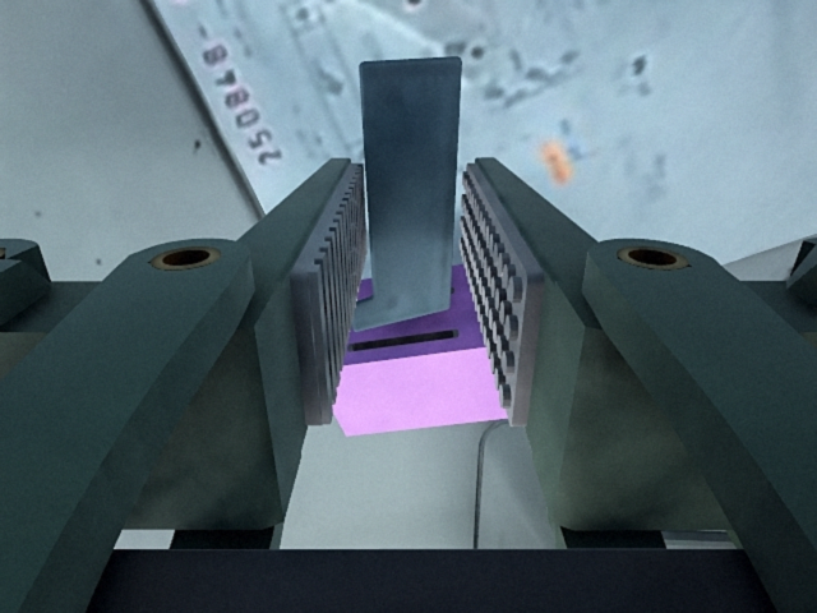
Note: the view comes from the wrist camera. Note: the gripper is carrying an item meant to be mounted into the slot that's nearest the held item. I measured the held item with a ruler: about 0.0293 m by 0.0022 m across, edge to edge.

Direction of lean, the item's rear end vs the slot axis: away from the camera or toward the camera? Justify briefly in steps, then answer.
If it were straight, the item would be seen about 44° from end-on
It's seen about 55° from end-on
Its rear end leans 55 - 44 = 11° away from the camera, so its leading end points toward the camera
Answer: away

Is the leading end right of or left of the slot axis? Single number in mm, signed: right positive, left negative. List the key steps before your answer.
Leading end at (402, 320), slot at (402, 340)
Gap along the axis ≈ 10.7 mm
Pushed straight in, it lands at (409, 344)
Its miss has a component of 6.0 px right
Scale that way ≈ 3.44 px/mm
Offset = 6.0 / 3.44 = 1.7 mm
Answer: 1.7

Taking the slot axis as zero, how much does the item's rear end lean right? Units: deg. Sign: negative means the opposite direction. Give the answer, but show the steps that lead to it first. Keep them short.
Leading end at (402, 320)
50 mm back along its center line: (408, 133)
If it were straight, that would be at (352, 159)
The difference has a component of 63.0 px right
At about 4.69 px/mm, that's 63.0 / 4.69 = 13.4 mm
Its rear end leans asin(13.4 / 50) = 16° that way, so its leading end points left
Answer: 16

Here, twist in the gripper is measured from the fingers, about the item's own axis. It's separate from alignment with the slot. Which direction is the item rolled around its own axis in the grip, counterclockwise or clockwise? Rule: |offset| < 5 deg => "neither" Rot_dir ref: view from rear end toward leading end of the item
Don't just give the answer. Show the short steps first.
Across its leading end, its midline runs from (353, 331) to (447, 309)
Square in the fingers, that would run from (350, 318) to (453, 321)
So it's rolled about 24° counterclockwise
Answer: counterclockwise

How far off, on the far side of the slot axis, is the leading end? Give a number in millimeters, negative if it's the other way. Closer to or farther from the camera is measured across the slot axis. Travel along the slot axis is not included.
-2.3

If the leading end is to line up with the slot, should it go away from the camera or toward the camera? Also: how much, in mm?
away, 2.3 mm

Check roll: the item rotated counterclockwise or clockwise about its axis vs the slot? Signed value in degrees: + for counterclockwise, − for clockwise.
25
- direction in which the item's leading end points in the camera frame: [-0.03, 0.84, 0.55]
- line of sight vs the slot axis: 41 deg
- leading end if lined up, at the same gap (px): (394, 316)
